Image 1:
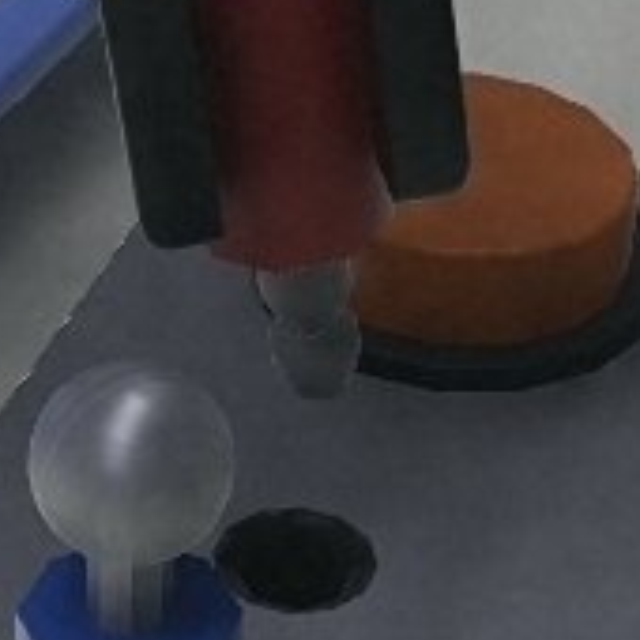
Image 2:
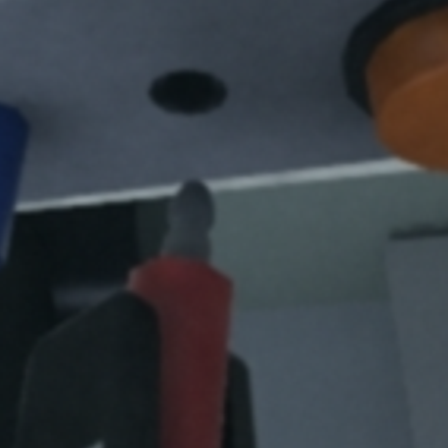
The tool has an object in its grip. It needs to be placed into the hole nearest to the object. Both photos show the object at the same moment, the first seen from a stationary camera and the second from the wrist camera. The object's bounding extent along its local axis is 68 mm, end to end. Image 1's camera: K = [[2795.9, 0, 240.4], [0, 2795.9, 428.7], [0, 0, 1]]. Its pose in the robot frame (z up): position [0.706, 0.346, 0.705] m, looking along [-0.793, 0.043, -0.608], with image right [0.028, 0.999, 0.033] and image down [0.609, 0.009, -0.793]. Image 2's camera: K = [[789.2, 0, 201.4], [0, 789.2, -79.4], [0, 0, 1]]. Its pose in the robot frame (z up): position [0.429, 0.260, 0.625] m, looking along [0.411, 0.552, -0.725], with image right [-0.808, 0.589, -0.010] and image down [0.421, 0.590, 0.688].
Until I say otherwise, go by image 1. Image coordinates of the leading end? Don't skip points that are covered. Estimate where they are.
x=321, y=386
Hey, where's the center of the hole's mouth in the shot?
x=294, y=559
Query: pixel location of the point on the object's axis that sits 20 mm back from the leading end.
x=293, y=198
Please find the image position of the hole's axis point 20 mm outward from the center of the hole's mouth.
x=305, y=386
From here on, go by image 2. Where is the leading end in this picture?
x=195, y=188
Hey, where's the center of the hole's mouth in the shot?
x=188, y=93
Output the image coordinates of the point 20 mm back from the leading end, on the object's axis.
x=180, y=297
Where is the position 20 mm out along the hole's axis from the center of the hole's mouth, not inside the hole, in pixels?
x=185, y=189
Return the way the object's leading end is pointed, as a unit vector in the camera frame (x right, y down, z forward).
[0.11, -0.58, 0.81]
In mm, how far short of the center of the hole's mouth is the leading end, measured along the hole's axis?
19 mm
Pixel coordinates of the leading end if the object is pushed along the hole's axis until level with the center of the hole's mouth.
x=197, y=95
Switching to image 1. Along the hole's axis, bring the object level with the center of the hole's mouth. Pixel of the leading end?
x=310, y=552
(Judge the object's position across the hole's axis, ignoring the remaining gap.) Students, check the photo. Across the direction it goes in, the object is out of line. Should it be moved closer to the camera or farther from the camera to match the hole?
Closer
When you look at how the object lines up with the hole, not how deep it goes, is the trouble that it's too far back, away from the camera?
Yes
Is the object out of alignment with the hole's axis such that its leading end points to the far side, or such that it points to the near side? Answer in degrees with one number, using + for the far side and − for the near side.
0.9
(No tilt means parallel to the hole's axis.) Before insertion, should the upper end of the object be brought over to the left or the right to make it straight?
right
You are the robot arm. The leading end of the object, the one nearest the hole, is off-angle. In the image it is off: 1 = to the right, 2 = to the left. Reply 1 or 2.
1
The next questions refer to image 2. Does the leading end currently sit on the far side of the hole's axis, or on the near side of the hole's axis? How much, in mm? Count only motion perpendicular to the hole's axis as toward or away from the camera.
1 mm to the far side
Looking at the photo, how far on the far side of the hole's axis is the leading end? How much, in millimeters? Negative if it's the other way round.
1
